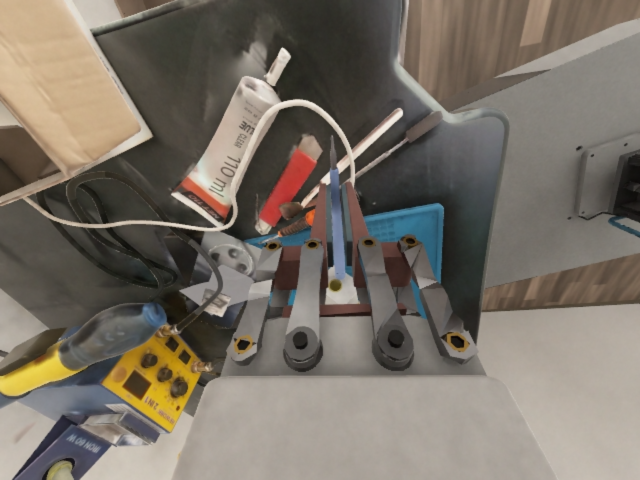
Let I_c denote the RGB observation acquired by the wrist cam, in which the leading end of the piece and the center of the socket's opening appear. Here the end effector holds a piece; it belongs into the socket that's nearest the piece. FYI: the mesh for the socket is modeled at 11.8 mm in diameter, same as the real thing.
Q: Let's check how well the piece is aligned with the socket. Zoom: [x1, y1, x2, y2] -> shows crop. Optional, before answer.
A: [290, 220, 390, 320]
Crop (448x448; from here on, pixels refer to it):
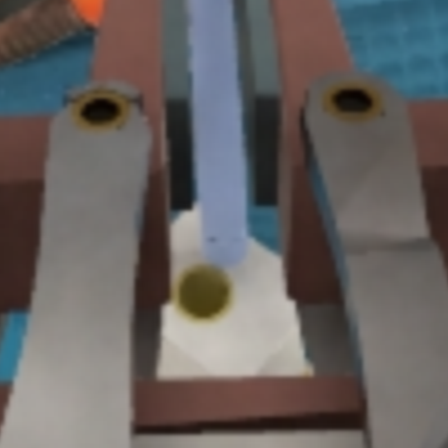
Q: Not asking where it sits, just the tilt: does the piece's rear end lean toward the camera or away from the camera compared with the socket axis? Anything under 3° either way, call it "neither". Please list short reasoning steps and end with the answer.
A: If it were straight, the piece would be seen about 25° from end-on
It's seen about 33° from end-on
Its rear end leans 33 - 25 = 8° away from the camera, so its leading end points toward the camera
Final answer: Away
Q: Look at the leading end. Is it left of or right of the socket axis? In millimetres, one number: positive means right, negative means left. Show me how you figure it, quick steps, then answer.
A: Leading end at (225, 250), socket at (202, 293)
Gap along the axis ≈ 4.4 mm
Pushed straight in, it lands at (225, 258)
Its miss has a component of 27.2 px right
Scale that way ≈ 4.28 px/mm
Offset = 27.2 / 4.28 = 6.4 mm
Final answer: 6.4
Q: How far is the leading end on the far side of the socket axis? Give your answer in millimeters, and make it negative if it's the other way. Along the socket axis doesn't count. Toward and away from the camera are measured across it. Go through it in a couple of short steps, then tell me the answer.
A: Leading end at (225, 250), socket at (202, 293)
Gap along the axis ≈ 4.4 mm
Pushed straight in, it lands at (225, 258)
Its miss has a component of 32.1 px away from the camera
Scale that way ≈ 3.98 px/mm
Offset = 32.1 / 3.98 = 8.1 mm
Final answer: 8.1
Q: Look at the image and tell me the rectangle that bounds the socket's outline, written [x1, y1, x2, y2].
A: [177, 270, 228, 318]
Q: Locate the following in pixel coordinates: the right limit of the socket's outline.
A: (228, 290)
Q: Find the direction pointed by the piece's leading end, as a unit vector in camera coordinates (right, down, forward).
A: [0.10, 0.67, 0.74]
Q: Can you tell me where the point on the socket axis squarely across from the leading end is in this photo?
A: (201, 286)
